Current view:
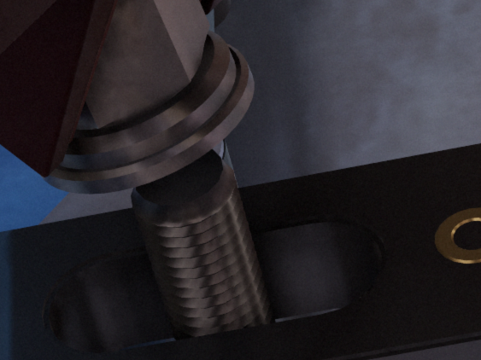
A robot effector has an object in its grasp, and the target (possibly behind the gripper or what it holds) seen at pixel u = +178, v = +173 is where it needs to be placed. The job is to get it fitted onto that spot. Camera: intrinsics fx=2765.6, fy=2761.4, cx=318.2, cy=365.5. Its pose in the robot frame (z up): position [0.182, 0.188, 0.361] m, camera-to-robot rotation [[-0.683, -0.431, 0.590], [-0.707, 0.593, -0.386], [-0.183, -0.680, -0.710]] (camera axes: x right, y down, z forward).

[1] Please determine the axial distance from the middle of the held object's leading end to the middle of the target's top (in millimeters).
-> 8.8 mm

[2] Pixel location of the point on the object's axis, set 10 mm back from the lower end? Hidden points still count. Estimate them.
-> (116, 61)

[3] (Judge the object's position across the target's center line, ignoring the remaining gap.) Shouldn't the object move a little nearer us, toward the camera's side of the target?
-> Yes

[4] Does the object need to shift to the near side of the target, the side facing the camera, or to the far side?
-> near

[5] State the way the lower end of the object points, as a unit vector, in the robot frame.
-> [-0.21, -0.02, -0.98]

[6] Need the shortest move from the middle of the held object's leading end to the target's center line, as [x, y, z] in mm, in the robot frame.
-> [-3.3, -0.8, 0.0]

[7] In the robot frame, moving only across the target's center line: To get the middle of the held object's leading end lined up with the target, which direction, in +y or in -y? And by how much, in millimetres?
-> -y, 0.8 mm

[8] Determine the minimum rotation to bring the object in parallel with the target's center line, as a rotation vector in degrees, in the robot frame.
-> [1, -12, 0]

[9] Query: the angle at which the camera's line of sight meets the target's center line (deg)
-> 49 deg

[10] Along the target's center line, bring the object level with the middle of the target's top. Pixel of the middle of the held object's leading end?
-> (158, 167)

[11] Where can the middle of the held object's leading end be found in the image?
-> (144, 120)

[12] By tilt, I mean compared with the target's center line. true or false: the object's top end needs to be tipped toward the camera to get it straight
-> true

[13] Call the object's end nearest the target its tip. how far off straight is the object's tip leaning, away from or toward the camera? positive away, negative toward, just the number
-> -10°
